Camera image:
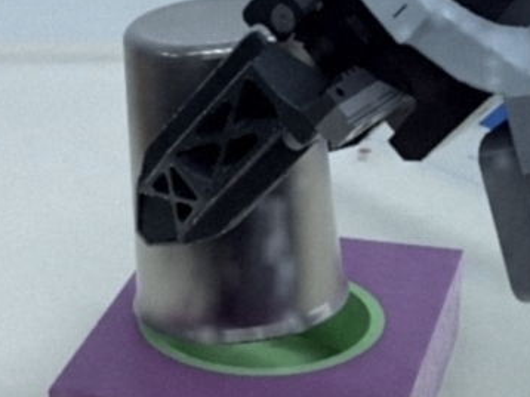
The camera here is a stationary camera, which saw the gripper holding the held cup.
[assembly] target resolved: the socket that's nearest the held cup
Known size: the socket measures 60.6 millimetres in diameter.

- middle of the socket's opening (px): (260, 316)
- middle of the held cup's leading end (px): (241, 295)
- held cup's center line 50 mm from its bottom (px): (225, 124)
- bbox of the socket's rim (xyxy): [151, 269, 370, 368]
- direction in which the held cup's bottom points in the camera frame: [0.11, 0.89, 0.45]
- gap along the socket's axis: 5.9 mm
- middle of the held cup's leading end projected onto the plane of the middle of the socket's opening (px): (240, 315)
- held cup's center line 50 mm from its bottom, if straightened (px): (241, 124)

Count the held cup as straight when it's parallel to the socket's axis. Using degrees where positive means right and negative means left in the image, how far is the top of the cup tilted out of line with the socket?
-4.9°

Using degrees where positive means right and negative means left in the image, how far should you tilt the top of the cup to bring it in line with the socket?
4.9°
